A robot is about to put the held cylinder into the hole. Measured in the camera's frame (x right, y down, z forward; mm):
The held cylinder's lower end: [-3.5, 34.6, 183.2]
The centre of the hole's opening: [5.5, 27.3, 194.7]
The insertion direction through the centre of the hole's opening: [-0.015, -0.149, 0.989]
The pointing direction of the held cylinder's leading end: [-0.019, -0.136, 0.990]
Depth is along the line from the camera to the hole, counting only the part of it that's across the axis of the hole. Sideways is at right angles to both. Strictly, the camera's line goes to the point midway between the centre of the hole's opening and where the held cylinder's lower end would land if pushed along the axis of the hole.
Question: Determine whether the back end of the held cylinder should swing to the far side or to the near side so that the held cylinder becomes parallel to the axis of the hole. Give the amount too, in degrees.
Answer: 1° to the far side

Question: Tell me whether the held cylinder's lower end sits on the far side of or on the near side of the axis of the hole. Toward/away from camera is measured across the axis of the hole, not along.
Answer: far side

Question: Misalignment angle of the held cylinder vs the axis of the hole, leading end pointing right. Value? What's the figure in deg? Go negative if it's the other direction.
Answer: 0

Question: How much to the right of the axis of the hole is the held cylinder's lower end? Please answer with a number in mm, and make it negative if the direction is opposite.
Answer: -9.5
